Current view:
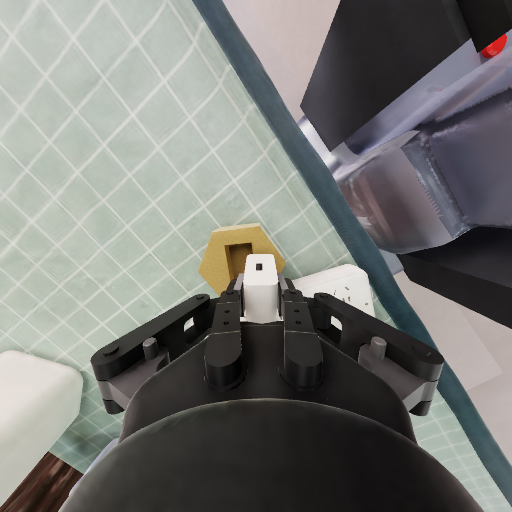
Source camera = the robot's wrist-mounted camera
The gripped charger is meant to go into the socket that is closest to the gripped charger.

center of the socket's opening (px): (241, 267)
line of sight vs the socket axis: 21 deg
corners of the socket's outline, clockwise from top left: (224, 245), (251, 242), (257, 288), (231, 290)
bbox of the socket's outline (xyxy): [224, 242, 257, 290]
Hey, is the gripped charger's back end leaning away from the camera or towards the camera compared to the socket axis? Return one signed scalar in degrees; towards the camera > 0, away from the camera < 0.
-11
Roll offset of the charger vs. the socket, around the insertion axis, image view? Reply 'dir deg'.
cw 5
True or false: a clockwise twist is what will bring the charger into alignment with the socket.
False
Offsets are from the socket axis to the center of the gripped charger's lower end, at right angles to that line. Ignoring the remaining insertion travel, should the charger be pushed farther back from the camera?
No.
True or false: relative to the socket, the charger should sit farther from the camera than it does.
False
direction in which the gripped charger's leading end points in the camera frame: [0.02, -0.45, 0.89]
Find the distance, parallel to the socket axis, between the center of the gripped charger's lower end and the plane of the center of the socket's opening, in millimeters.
Can't tell exactly from this far: about 0 to 12 mm. A closer look would settle it.
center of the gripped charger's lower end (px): (260, 275)
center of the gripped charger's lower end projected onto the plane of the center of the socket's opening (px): (260, 273)
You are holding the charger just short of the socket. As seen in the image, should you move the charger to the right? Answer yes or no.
No
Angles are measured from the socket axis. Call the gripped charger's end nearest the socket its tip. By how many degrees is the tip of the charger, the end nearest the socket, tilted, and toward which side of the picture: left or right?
2° to the left
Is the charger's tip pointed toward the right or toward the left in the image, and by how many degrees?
Toward the left, 2°
